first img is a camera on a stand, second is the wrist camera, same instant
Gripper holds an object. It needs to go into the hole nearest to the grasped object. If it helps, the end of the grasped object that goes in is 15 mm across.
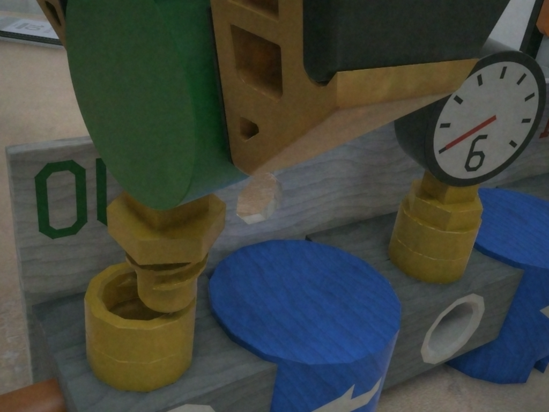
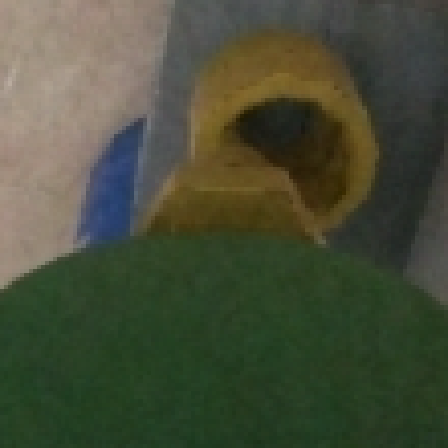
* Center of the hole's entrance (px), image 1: (142, 291)
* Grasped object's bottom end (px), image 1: (167, 294)
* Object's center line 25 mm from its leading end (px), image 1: (167, 218)
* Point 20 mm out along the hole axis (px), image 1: (143, 229)
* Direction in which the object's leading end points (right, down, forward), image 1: [-0.10, 0.80, 0.59]
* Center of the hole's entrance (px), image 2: (284, 161)
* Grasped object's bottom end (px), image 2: (231, 184)
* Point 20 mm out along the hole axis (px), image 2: (298, 228)
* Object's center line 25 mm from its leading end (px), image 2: (227, 262)
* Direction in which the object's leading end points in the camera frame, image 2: [0.05, -0.29, 0.95]
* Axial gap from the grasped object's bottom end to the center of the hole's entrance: 3.9 mm
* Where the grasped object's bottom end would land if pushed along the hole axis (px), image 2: (230, 172)
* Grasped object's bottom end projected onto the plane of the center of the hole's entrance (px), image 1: (166, 306)

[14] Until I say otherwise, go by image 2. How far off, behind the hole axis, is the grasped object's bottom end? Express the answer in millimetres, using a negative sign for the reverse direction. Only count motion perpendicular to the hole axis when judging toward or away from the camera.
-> 0.5

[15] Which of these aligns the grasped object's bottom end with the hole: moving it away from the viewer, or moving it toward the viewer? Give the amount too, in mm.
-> 0.5 mm toward

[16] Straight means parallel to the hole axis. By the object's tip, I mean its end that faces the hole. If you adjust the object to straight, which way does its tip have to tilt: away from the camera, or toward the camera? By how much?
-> Toward the camera, 6 degrees

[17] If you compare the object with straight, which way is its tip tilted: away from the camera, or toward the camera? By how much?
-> Away from the camera, 6 degrees

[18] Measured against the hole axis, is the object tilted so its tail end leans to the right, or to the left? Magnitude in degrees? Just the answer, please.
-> 3° left

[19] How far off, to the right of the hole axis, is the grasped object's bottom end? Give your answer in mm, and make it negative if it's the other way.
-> -8.8
